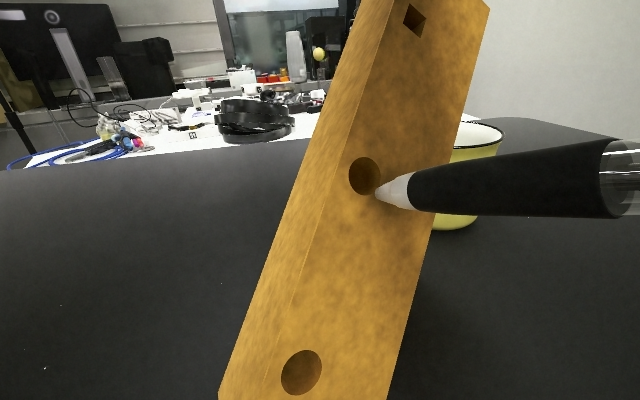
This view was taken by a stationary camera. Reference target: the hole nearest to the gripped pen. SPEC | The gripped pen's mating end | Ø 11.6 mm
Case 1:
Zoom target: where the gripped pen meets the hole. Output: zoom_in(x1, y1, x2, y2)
zoom_in(310, 120, 480, 290)
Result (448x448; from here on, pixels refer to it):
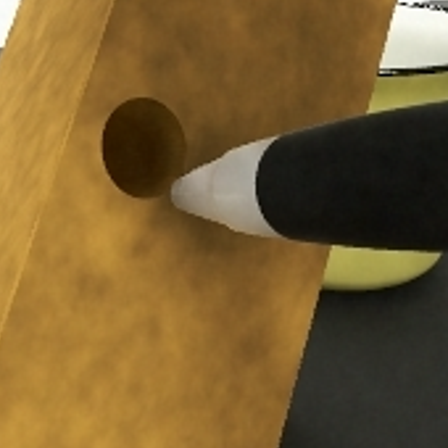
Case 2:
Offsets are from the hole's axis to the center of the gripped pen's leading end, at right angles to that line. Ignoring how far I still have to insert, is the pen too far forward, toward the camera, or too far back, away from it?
It's too far back.
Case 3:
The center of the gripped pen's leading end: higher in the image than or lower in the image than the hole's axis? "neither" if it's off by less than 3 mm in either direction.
Lower
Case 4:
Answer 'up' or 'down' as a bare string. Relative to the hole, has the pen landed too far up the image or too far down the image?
down
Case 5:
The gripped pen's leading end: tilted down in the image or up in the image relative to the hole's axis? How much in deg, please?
1 deg down
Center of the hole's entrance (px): (145, 148)
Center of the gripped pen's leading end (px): (182, 193)
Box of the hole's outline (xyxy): [101, 97, 186, 199]
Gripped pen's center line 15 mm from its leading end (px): (270, 188)
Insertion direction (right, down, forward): [-0.42, 0.01, 0.91]
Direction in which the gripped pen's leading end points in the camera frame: [-0.39, 0.02, 0.92]
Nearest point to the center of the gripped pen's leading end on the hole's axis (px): (149, 147)
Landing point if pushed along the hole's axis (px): (178, 194)
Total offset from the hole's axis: 7 mm
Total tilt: 2 deg
